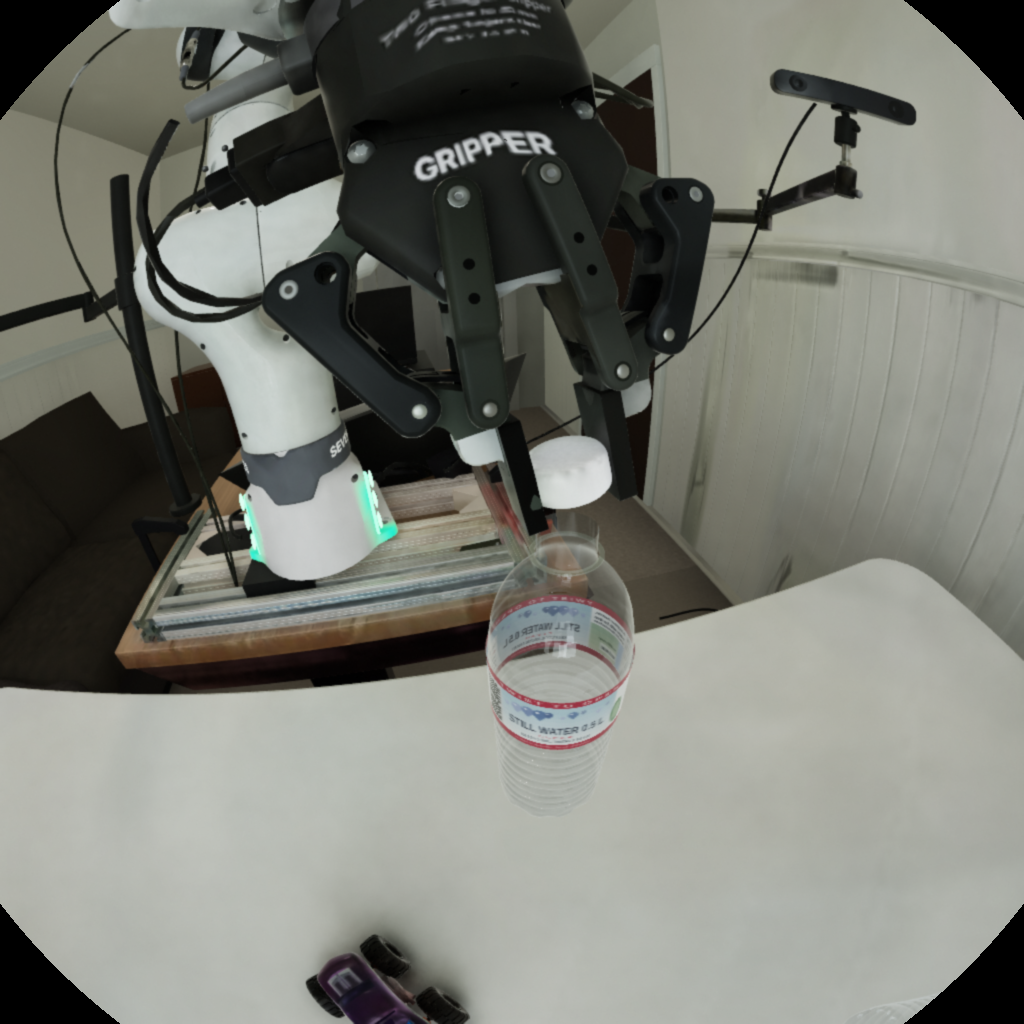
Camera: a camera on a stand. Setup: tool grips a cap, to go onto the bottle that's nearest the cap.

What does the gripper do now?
Tilt the cap's back end 11 degrees right and 7 degrees away from the camera, pivoting on its bottom. Then slide it straight on.
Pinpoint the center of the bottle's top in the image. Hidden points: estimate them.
(567, 527)
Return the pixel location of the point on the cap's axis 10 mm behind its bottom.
(564, 458)
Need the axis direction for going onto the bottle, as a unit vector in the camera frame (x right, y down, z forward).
[0.03, 0.87, 0.49]
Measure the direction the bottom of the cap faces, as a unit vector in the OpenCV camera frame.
[0.24, 0.80, 0.55]
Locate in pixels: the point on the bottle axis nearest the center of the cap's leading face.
(568, 483)
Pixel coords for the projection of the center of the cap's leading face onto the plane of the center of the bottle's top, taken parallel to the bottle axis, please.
(568, 528)
